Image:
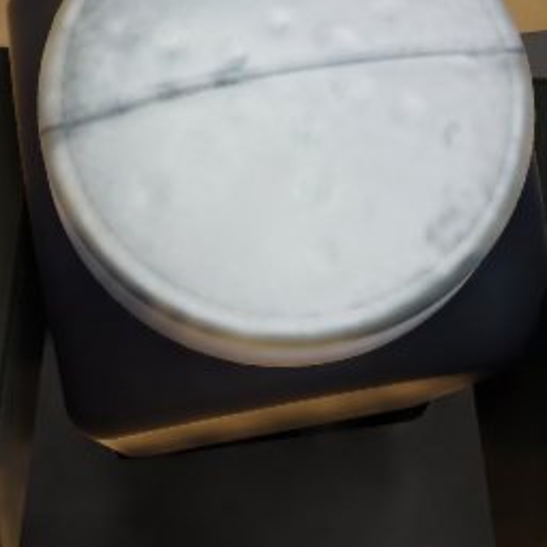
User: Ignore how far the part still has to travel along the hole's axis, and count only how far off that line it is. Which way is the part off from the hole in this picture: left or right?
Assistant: left

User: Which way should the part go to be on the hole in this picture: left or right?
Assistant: right

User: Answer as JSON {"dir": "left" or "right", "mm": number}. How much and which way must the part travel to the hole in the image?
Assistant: {"dir": "right", "mm": 0.6}

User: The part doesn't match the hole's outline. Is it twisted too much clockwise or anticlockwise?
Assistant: anticlockwise

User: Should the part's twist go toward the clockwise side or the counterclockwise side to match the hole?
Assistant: clockwise

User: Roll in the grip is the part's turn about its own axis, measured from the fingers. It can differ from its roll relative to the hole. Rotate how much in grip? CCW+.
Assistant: -13°

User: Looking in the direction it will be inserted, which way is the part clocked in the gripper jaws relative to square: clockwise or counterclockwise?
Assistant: Counterclockwise

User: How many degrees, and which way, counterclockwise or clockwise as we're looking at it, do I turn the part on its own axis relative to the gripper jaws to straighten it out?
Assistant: 13 degrees clockwise

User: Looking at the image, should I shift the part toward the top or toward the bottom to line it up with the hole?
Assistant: Shift it toward the top of the image.

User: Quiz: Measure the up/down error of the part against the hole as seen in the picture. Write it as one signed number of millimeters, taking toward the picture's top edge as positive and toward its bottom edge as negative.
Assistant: -1.6 mm
